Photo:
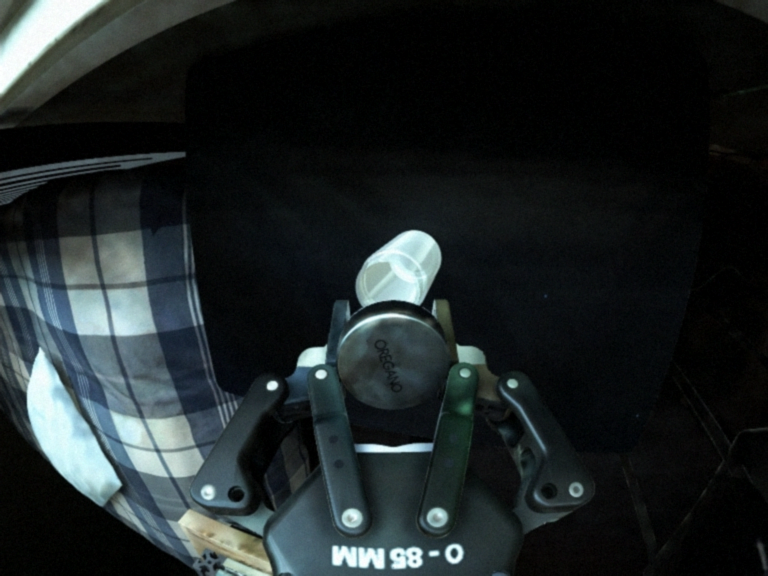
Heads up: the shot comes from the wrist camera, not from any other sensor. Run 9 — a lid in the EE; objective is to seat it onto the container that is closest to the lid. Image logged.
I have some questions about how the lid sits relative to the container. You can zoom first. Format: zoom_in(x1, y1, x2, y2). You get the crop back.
zoom_in(320, 220, 550, 450)
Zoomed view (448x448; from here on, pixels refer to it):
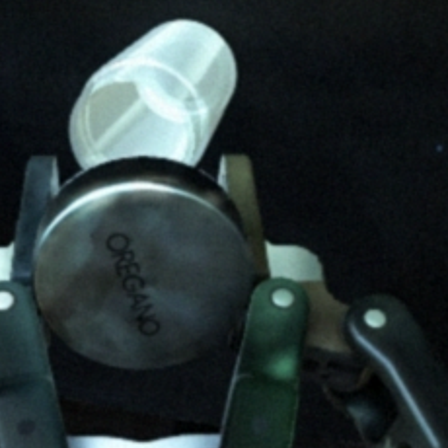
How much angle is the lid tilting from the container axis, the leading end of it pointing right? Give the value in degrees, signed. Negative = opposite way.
-15
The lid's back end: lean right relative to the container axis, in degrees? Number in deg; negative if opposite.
15
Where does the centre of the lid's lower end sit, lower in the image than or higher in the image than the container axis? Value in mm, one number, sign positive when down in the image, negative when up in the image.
1.9
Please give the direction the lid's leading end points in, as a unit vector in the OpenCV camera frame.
[0.00, -0.37, 0.93]
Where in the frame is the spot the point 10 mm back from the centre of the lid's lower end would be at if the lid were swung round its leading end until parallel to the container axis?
[129, 273]
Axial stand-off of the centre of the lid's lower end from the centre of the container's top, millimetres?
63.1 mm
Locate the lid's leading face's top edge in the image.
[142, 153]
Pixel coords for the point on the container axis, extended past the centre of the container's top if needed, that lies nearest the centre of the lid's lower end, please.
[55, 230]
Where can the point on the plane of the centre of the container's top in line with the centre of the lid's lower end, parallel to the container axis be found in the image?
[193, 148]
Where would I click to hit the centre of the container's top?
[130, 137]
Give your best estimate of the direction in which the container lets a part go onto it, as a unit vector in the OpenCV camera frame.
[0.26, -0.31, 0.91]
